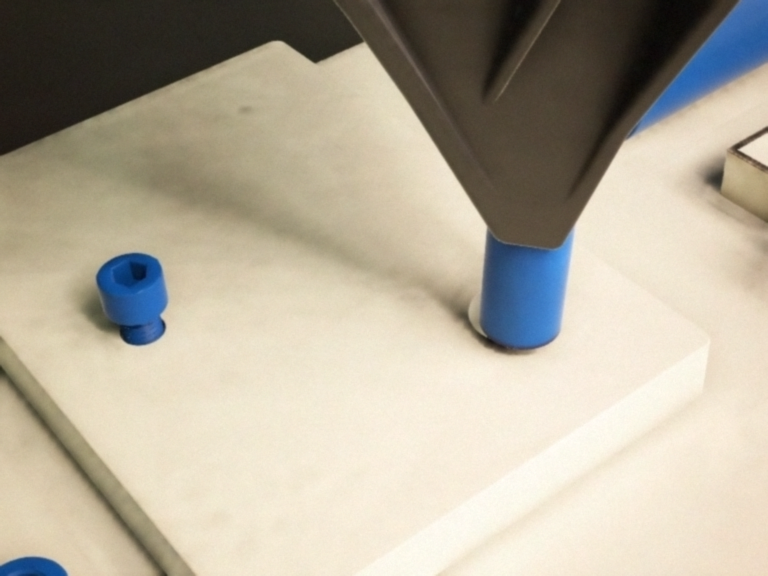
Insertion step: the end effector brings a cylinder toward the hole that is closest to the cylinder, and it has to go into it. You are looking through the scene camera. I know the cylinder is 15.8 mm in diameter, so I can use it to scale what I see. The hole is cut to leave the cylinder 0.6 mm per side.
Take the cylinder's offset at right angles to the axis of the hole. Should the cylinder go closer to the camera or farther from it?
Farther
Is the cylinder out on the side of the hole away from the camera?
No
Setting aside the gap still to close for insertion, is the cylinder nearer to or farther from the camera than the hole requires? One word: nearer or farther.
nearer
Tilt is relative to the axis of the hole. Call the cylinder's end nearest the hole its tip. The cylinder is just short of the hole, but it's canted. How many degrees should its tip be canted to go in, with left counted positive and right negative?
-4°
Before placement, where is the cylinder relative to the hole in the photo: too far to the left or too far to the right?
It's too far to the right.
